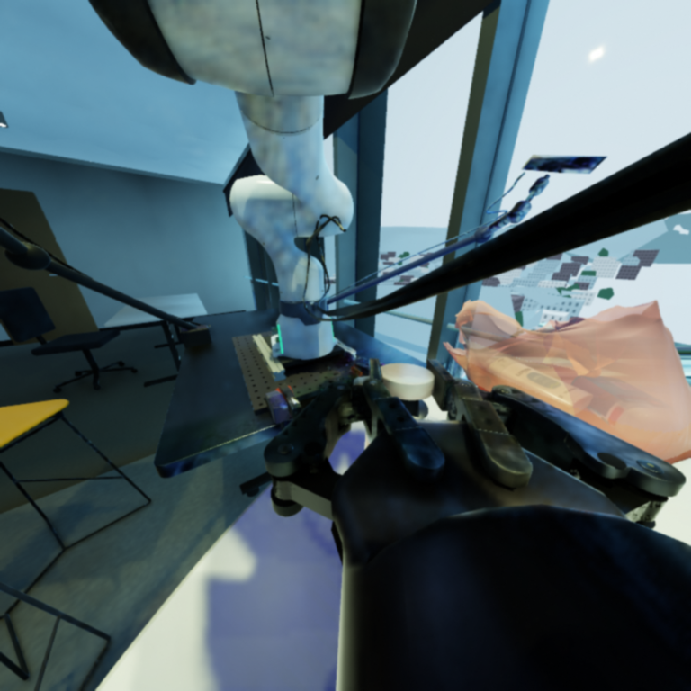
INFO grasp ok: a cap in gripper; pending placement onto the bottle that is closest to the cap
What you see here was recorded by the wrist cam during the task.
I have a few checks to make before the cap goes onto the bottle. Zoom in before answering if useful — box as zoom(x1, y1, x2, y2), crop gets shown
zoom(360, 340, 460, 440)
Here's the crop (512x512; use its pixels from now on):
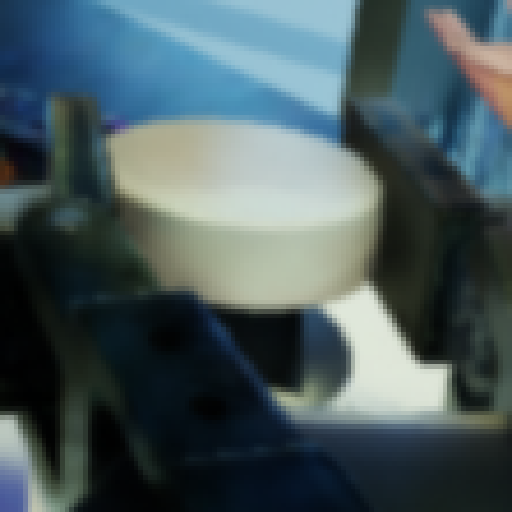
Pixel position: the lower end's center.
[227, 242]
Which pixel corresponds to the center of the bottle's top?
[229, 334]
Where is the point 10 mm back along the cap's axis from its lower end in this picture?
[232, 178]
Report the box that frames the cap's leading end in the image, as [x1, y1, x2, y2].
[88, 187, 375, 312]
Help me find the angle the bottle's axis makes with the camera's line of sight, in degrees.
53
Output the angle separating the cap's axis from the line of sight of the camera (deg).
65
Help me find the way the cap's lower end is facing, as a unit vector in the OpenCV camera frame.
[0.00, 0.97, 0.25]
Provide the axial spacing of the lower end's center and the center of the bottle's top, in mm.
15.5
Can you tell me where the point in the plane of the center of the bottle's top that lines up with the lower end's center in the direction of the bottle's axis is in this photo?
[215, 330]
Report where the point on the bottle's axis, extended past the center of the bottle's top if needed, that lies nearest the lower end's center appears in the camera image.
[241, 246]
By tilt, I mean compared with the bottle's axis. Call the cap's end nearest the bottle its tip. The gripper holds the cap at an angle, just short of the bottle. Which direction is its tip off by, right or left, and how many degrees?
Right, 3 degrees
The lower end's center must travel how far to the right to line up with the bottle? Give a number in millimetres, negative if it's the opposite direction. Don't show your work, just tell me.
2.0
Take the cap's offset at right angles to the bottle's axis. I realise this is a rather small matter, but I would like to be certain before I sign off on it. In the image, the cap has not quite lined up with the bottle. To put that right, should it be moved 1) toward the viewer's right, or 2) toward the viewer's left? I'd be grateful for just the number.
1
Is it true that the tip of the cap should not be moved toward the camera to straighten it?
Yes
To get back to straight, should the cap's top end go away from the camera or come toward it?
Toward
